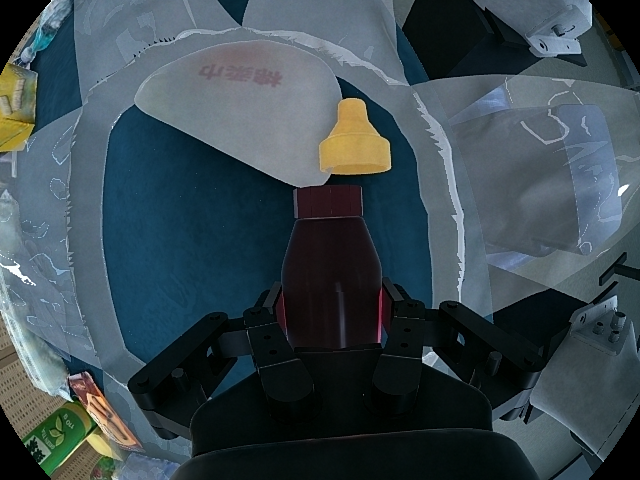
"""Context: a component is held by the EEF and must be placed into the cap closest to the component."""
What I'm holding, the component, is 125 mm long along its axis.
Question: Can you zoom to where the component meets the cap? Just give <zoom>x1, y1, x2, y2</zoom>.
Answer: <zoom>180, 120, 440, 380</zoom>
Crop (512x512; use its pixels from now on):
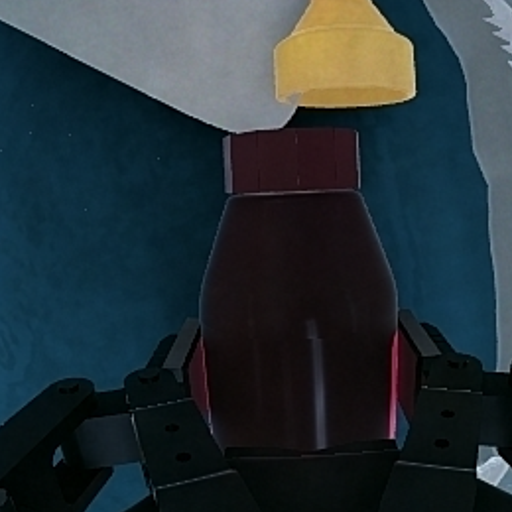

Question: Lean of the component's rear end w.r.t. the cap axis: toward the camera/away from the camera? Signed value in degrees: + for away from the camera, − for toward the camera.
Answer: -1

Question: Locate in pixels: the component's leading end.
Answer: [290, 134]

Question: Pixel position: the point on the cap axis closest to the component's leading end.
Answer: [347, 137]

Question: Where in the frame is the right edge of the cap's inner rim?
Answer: [408, 97]

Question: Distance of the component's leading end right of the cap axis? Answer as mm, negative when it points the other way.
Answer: -16.4

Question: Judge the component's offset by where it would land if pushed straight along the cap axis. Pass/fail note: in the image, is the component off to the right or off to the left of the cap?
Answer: Off to the left

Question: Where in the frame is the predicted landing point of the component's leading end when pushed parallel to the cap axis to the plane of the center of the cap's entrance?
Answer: [289, 91]

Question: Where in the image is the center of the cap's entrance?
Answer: [346, 98]

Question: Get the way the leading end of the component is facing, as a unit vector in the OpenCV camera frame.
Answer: [-0.05, -0.99, -0.11]

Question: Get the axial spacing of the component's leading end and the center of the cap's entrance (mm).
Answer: 12.1 mm

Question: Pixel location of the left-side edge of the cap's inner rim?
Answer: [283, 100]

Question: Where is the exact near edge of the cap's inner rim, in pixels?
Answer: [349, 87]

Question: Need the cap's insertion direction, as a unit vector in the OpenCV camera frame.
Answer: [-0.04, -0.99, -0.13]

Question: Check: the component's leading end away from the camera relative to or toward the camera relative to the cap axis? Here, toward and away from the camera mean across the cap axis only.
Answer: Toward
